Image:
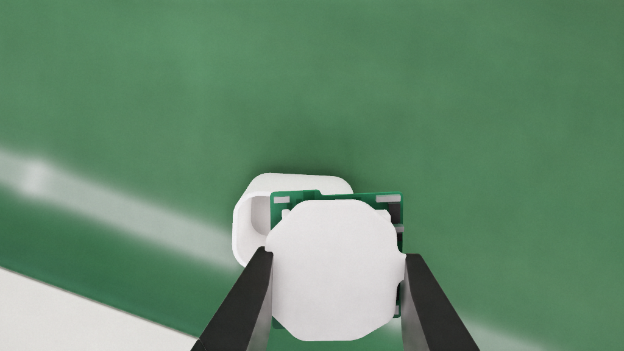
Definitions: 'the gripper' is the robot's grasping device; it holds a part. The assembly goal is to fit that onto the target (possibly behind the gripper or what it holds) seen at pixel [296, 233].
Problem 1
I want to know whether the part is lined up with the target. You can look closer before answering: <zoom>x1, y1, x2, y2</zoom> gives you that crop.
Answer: <zoom>150, 11, 490, 351</zoom>
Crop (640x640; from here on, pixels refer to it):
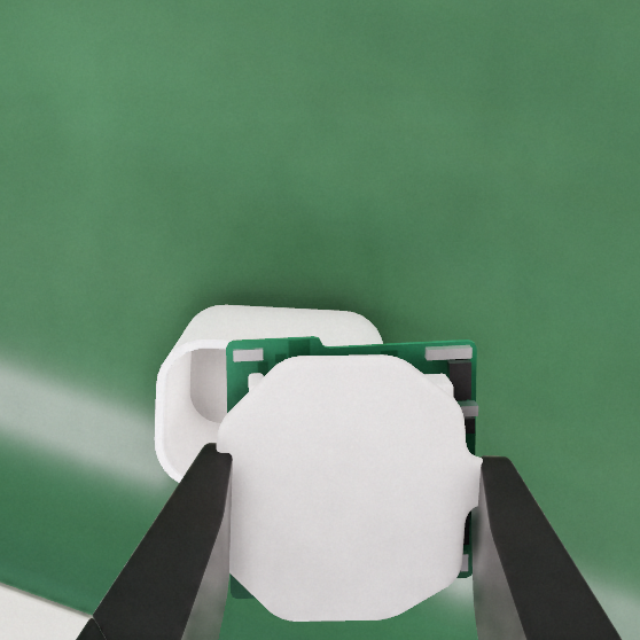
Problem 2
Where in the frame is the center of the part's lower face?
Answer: (351, 467)
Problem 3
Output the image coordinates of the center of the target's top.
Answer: (275, 419)
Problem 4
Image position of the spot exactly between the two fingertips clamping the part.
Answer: (340, 471)
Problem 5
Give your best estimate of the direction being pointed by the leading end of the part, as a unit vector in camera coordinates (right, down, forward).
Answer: [0.01, -0.15, 0.99]
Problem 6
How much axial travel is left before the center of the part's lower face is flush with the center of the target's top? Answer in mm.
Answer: Can't tell exactly when looking along the axis: roughly 26 to 47 mm. A side view would settle it.
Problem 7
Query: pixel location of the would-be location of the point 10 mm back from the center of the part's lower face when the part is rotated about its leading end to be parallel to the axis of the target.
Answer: (353, 489)
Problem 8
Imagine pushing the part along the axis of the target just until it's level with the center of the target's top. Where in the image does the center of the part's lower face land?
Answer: (344, 409)
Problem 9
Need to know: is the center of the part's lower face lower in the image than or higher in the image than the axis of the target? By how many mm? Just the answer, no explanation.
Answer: higher, 1.9 mm
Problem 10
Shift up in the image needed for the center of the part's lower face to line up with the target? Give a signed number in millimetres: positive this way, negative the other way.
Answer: -1.9
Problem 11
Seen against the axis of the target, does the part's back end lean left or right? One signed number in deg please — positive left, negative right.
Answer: -0.2
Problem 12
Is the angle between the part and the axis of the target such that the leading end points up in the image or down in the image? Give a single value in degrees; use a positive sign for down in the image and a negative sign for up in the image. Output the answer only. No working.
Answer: 0.4
